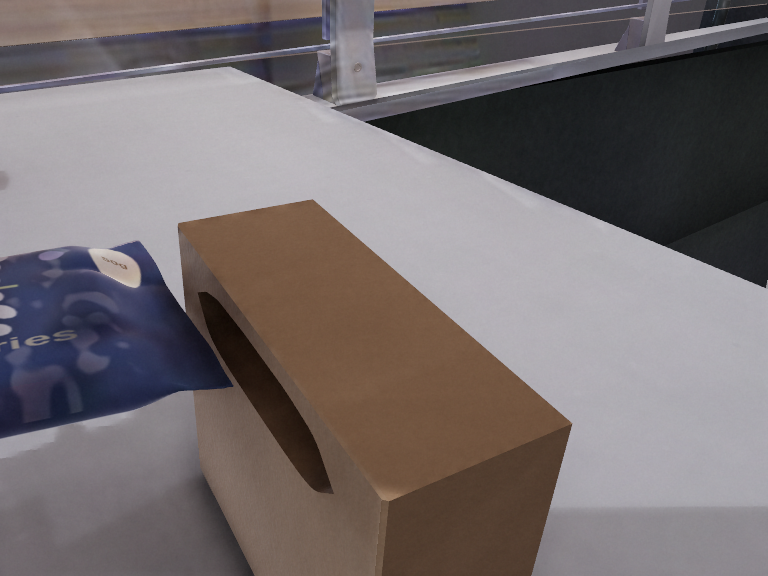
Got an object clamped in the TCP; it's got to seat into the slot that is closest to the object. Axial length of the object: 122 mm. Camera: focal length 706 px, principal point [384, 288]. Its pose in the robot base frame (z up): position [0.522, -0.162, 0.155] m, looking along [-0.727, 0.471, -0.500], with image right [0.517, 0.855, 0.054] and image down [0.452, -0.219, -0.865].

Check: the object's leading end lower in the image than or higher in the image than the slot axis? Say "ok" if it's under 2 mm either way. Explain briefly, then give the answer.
Leading end at [182, 302], slot at [254, 378]
Gap along the axis ≈ 3.7 mm
Pushed straight in, it lands at [197, 299]
Its miss has a component of 90.0 px up in the image
Scale that way ≈ 4.64 px/mm
Offset = 90.0 / 4.64 = 19.4 mm
=> Higher
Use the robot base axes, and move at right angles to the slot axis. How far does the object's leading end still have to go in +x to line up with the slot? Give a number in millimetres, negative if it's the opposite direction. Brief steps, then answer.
Move down in the image ≈ 19.4 mm, along [0.57, 0.00, -0.82]
Move away from the camera ≈ -28.2 mm, along [-0.82, 0.00, -0.57]
x: 19.4 × 0.57 + -28.2 × -0.82 = 34.2 mm
=> 34.2
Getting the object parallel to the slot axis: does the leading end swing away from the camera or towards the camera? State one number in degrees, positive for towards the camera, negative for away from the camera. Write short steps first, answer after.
If it were straight, the object would be seen about 78° from end-on
It's seen about 75° from end-on
Its rear end leans 78 - 75 = 3° towards the camera, so its leading end points away from the camera
=> 3
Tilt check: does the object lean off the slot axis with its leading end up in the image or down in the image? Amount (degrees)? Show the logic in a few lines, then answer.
Leading end at [182, 302]
30 mm back along its center line: [39, 325]
If it were straight, that would be at [41, 335]
The difference has a component of 9.3 px up in the image
At about 4.76 px/mm, that's 9.3 / 4.76 = 2.0 mm
Its rear end leans asin(2.0 / 30) = 4° that way, so its leading end points down in the image
=> Down, 4 degrees
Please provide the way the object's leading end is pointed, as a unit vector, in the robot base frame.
[-0.01, 1.00, -0.08]
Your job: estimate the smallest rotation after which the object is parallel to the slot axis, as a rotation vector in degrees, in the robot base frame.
[5, 0, 0]
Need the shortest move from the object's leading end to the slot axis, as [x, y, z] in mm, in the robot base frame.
[34.3, 0.0, 0.3]
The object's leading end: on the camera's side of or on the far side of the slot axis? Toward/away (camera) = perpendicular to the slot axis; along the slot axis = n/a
Far side
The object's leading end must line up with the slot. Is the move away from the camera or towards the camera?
Towards
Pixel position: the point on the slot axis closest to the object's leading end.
[236, 383]
